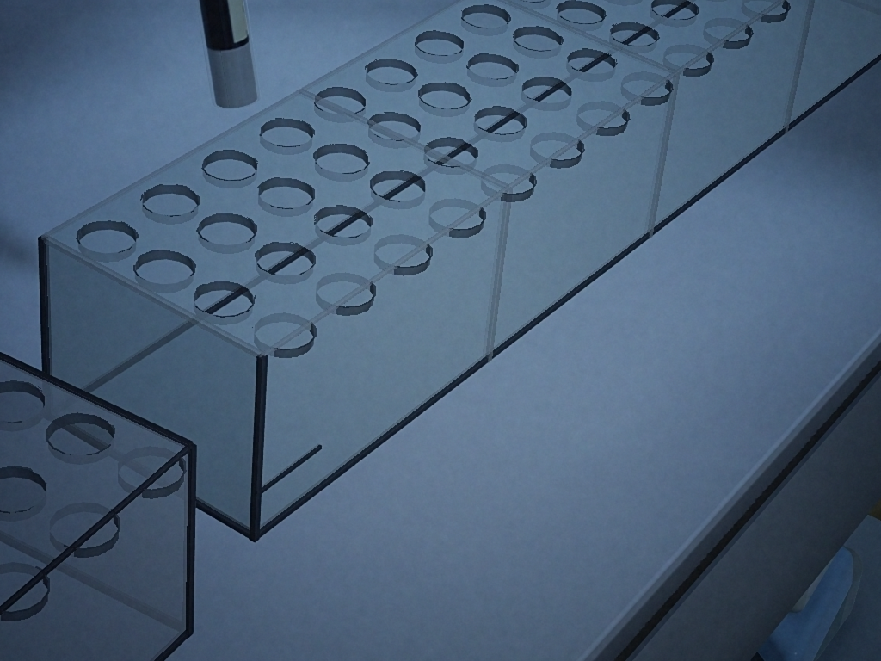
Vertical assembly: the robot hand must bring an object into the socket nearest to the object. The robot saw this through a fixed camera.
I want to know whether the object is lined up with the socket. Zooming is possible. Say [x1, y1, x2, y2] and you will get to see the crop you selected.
[10, 0, 400, 390]
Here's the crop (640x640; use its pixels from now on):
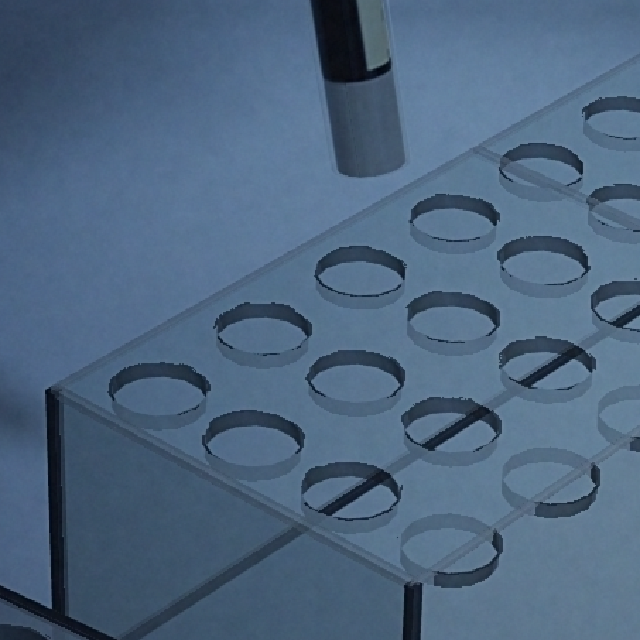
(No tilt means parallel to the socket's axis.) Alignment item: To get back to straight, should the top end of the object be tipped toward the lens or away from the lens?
The top end should be tipped 9° toward the lens.
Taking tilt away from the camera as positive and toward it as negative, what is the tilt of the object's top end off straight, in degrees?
+9°
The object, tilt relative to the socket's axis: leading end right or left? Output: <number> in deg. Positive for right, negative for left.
9
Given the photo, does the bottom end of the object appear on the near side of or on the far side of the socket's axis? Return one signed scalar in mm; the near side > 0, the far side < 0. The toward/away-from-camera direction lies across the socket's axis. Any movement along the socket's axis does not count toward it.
4
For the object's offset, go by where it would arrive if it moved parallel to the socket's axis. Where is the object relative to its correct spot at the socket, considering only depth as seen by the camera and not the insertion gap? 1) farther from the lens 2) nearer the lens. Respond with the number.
2
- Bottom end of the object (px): [371, 163]
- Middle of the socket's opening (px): [355, 376]
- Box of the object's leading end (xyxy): [331, 147, 412, 179]
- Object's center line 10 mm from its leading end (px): [359, 84]
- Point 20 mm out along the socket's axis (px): [358, 240]
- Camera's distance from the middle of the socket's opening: 44.9 cm
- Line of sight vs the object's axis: 68 degrees
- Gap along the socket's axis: 34 mm
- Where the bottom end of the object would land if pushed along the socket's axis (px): [366, 397]
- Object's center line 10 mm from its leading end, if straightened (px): [373, 89]
